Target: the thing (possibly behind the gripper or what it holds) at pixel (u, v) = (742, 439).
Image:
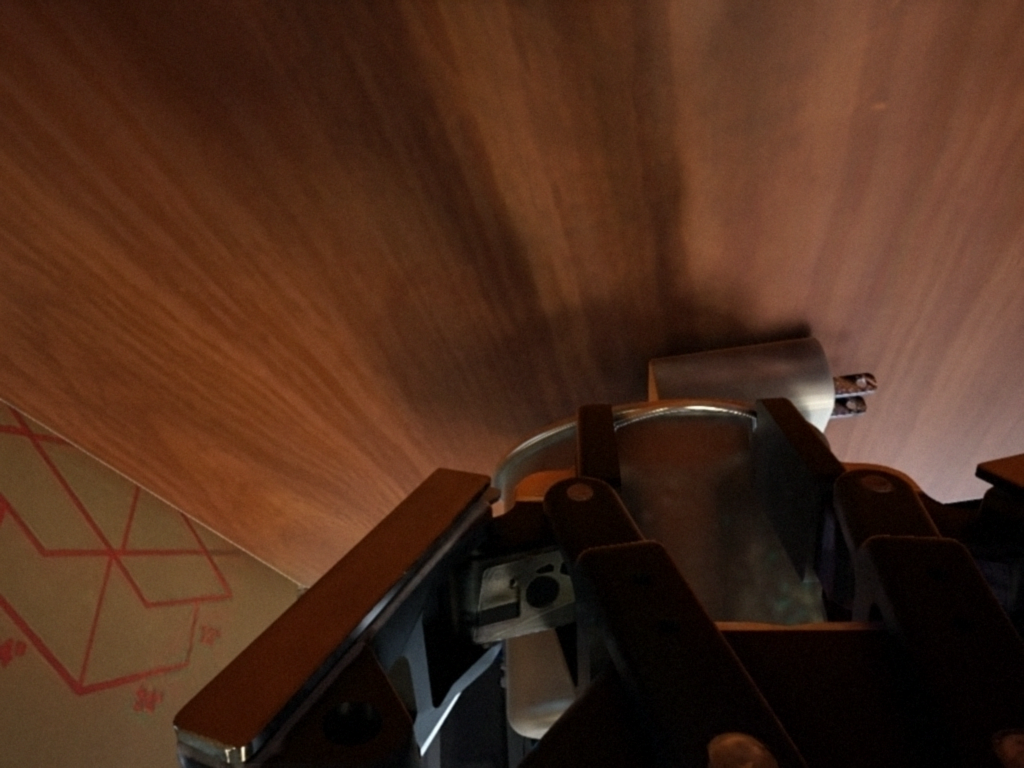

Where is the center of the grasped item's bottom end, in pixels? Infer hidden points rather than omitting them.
[655, 473]
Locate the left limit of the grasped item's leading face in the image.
[495, 493]
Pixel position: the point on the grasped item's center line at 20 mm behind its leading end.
[663, 540]
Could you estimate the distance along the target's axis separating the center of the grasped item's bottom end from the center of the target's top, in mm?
6 mm
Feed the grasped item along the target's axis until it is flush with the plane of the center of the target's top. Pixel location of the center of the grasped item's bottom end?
[652, 455]
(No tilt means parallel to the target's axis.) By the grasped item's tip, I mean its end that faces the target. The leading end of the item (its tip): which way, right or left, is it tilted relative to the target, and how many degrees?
Right, 4°
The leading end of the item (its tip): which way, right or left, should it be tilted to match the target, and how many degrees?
Left, 4°
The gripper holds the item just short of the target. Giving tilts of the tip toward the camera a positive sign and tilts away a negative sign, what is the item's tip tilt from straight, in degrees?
+3°
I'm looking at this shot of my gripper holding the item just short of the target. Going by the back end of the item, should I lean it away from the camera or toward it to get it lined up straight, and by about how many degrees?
Toward the camera, 3°
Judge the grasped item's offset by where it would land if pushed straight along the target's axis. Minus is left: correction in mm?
26 mm
